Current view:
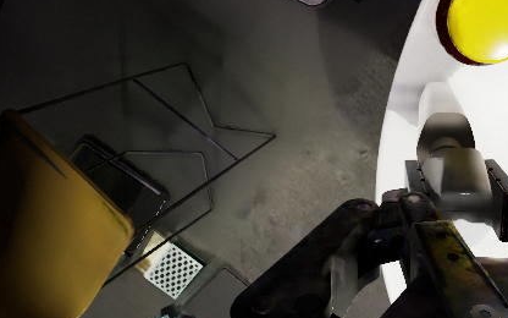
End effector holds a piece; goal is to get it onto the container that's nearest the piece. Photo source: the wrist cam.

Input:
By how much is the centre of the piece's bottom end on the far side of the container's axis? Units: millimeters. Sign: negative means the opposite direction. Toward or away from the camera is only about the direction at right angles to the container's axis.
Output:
2
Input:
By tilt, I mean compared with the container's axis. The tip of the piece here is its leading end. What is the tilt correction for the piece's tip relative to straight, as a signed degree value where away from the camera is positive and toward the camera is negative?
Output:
+27°
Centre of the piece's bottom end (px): (450, 180)
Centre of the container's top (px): (447, 161)
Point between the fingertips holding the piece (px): (447, 179)
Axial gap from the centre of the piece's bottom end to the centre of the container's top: 19 mm
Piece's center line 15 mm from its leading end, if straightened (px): (453, 196)
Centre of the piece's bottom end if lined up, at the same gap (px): (450, 177)
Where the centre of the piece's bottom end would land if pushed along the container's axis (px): (447, 164)
